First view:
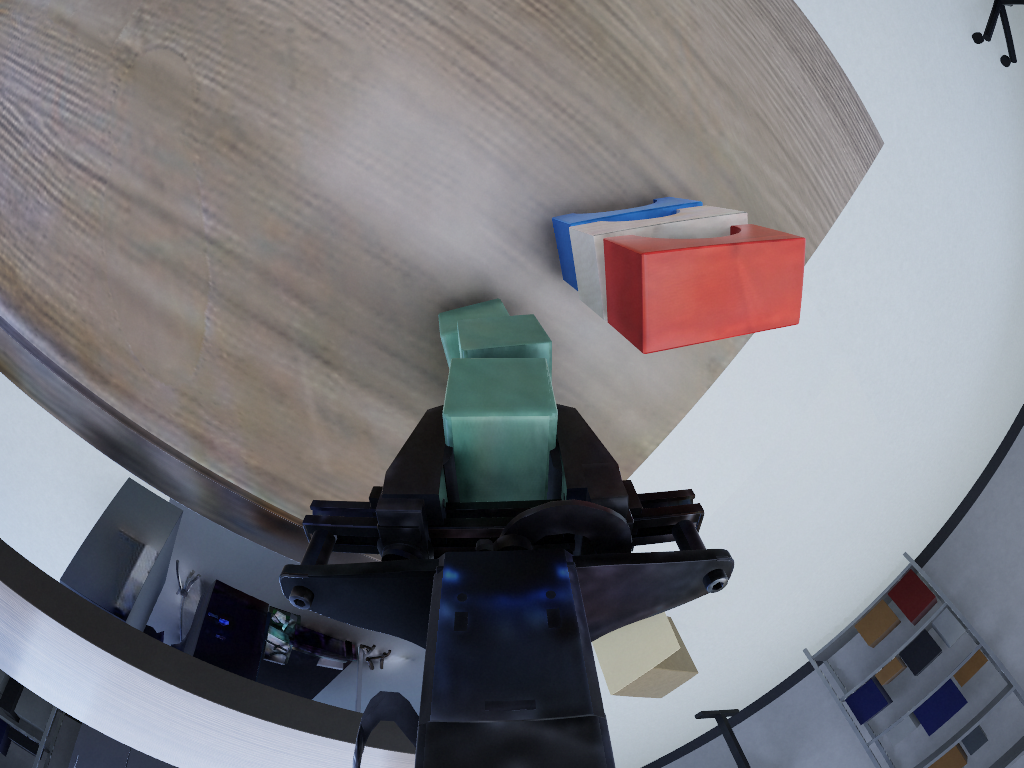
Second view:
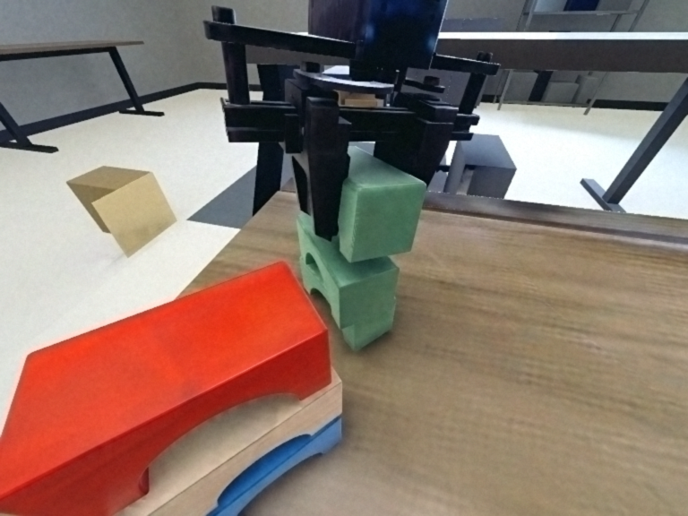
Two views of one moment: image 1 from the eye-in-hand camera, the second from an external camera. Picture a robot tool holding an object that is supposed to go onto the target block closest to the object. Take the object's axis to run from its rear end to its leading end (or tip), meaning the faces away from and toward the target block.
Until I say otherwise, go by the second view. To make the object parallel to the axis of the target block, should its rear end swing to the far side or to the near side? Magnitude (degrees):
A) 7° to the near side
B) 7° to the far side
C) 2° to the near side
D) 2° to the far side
A

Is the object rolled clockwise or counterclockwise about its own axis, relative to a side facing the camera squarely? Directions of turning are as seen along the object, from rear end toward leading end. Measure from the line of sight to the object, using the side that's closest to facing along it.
Counterclockwise

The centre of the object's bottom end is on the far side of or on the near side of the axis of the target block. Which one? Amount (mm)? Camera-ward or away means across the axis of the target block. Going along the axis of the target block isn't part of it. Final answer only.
Far side, 2 mm

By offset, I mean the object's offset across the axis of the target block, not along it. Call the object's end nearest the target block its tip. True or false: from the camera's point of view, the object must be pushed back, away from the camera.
False

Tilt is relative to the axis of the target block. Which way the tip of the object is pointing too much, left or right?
It points too much to the left.

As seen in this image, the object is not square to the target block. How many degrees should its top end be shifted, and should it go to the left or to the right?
4 degrees, to the left
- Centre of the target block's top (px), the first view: (510, 425)
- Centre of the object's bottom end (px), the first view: (500, 436)
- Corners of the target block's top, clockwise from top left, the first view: (461, 349), (552, 342), (549, 485), (473, 495)
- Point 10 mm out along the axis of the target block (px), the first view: (515, 440)
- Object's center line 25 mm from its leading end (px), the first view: (502, 488)
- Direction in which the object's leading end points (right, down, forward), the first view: [-0.06, -0.52, 0.85]
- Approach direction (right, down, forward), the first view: [-0.16, -0.43, 0.89]
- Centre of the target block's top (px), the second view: (342, 238)
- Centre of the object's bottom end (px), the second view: (350, 225)
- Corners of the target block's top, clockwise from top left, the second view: (296, 215), (344, 204), (400, 266), (339, 287)
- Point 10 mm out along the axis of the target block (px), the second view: (342, 221)
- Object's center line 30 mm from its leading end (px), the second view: (356, 162)
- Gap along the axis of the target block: 7 mm
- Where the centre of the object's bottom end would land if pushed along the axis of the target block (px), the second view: (350, 236)
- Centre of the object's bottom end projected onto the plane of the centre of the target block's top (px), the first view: (497, 426)
